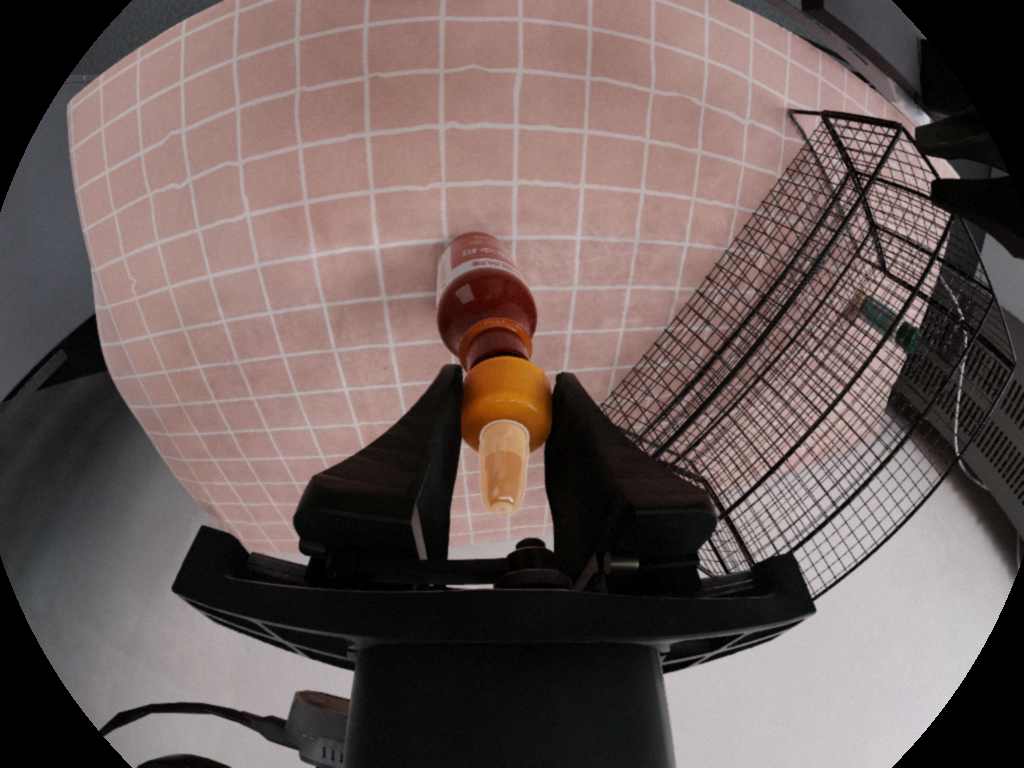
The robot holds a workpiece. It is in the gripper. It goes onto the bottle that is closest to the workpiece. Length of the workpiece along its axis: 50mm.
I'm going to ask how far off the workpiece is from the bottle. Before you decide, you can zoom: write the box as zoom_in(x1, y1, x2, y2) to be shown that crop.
zoom_in(400, 280, 690, 570)
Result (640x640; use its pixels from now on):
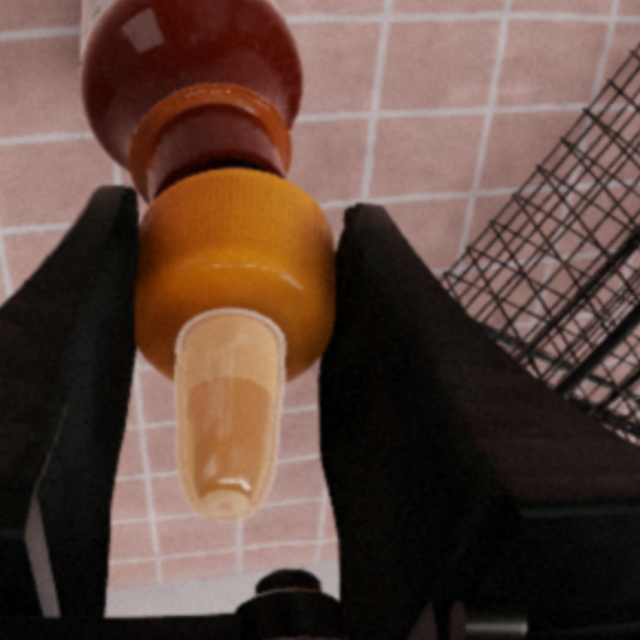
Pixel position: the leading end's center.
[234, 248]
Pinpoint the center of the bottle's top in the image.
[222, 211]
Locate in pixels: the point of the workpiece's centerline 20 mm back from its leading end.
[233, 337]
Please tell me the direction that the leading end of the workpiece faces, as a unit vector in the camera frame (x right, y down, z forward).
[-0.01, -0.62, 0.78]
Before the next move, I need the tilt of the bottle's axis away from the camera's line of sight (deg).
35
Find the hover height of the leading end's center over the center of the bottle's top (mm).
11.2
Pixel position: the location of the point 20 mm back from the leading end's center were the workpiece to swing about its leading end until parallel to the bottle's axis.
[255, 331]
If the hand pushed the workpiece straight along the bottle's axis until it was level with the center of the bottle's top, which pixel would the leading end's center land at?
[224, 209]
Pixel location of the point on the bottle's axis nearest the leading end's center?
[232, 250]
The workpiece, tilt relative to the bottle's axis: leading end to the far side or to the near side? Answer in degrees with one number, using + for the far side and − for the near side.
-1
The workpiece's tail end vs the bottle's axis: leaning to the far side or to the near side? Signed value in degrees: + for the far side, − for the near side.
1
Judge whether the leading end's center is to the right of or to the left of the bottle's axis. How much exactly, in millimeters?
0.5 mm right
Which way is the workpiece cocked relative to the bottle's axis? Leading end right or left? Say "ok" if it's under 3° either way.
Right
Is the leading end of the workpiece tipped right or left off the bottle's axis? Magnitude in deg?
9° right
